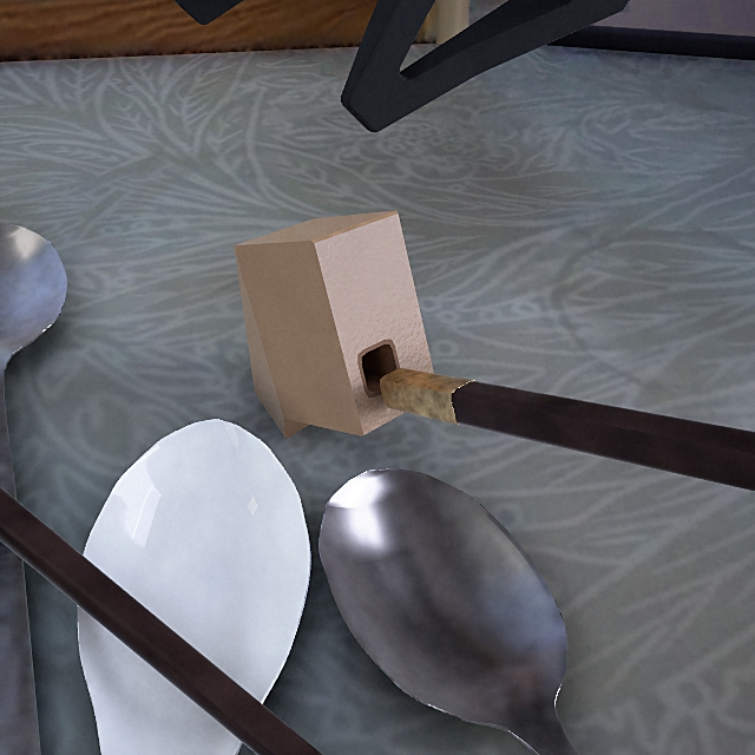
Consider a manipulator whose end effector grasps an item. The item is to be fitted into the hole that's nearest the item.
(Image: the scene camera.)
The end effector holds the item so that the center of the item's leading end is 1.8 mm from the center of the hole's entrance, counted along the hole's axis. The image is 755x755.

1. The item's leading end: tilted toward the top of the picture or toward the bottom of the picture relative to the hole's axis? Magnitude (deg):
up, 2°

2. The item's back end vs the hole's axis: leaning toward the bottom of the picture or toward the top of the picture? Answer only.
down

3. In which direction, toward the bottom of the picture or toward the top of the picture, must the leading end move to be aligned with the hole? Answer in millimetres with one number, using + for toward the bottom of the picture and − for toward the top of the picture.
-4

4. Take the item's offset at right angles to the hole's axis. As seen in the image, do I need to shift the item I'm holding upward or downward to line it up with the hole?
upward

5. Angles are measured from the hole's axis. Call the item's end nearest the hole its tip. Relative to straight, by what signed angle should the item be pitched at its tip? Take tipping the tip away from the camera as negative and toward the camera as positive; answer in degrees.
+2°

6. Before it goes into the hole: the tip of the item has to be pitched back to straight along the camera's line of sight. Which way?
Toward the lens

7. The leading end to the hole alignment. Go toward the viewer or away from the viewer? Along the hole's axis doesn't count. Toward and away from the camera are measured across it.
toward

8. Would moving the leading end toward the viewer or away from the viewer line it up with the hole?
toward

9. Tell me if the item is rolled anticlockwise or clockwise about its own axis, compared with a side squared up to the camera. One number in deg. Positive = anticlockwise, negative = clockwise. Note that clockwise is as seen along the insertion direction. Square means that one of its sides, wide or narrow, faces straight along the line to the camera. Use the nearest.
32

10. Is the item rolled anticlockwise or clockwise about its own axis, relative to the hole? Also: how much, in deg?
anticlockwise, 1°

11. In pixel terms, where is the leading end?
(392, 387)

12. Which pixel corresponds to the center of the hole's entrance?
(380, 368)

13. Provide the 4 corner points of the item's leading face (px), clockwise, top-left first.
(374, 378), (400, 364), (408, 396), (383, 409)

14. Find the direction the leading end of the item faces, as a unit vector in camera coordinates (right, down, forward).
[-0.61, -0.12, 0.79]

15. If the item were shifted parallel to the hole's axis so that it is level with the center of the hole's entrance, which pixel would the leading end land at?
(386, 386)

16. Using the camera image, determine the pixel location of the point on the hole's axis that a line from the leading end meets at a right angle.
(385, 368)
